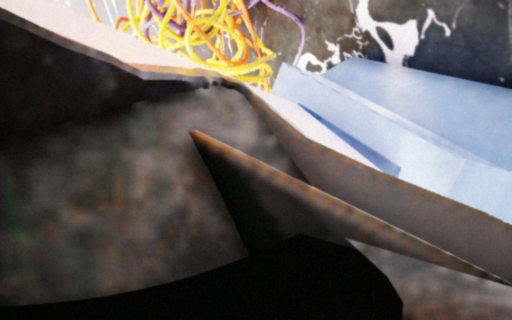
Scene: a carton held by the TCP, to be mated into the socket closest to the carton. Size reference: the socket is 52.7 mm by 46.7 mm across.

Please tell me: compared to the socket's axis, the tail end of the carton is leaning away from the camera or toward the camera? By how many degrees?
0 degrees
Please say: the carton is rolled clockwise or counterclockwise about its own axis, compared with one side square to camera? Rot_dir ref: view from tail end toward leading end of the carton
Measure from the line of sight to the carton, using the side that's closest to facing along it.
Clockwise
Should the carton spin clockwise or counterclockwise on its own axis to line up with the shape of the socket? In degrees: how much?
Counterclockwise, 3 degrees
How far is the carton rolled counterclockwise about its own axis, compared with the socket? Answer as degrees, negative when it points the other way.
-3
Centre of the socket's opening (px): (311, 200)
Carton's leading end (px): (301, 199)
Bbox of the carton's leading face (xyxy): [240, 104, 388, 313]
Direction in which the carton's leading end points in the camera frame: [0.81, 0.26, 0.52]
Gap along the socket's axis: 3.6 mm
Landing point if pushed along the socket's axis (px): (310, 200)
